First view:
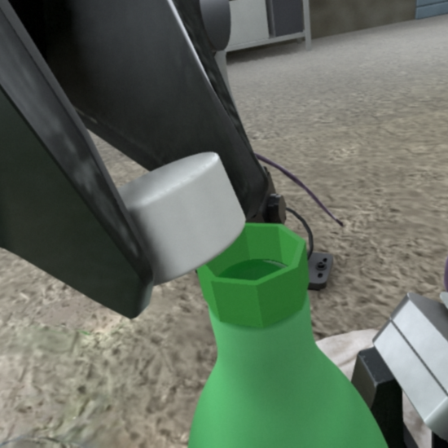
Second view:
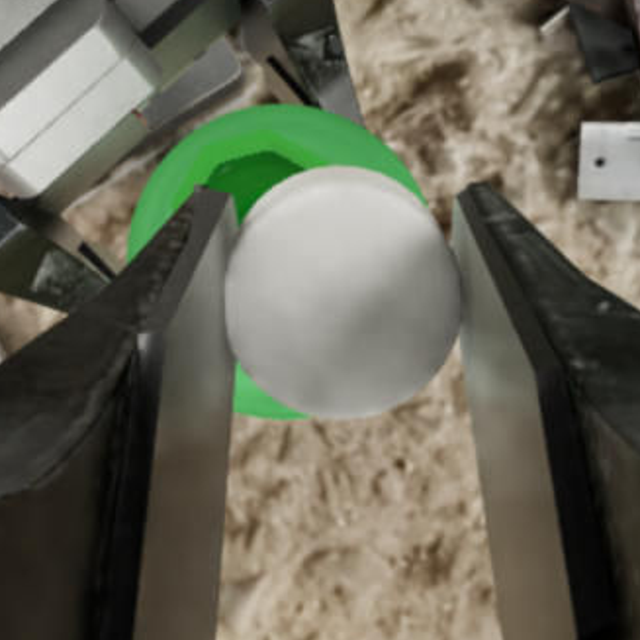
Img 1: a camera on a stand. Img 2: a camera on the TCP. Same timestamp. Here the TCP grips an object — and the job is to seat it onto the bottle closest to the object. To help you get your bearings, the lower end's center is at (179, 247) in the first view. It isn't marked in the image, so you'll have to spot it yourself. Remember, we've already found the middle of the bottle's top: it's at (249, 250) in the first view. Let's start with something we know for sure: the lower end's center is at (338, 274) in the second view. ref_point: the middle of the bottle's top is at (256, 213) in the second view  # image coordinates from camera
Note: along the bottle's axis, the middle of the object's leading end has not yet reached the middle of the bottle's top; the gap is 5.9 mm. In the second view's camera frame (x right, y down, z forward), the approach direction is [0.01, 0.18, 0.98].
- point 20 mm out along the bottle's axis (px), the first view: (235, 166)
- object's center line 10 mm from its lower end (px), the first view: (158, 205)
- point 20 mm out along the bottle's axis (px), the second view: (246, 196)
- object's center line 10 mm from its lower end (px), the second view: (340, 292)
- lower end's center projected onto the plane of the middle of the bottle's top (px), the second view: (338, 276)
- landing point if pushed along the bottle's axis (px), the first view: (185, 270)

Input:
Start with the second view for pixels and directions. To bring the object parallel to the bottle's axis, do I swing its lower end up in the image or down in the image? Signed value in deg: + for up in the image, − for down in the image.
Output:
-16.0

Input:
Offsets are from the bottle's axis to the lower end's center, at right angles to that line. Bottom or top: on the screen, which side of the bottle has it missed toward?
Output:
bottom

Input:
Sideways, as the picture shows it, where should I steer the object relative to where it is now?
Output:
Further left

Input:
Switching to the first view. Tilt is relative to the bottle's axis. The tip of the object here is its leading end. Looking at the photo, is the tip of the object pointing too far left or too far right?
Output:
It's pointing too far right.

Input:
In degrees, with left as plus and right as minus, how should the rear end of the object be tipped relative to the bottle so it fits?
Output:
-12.3°
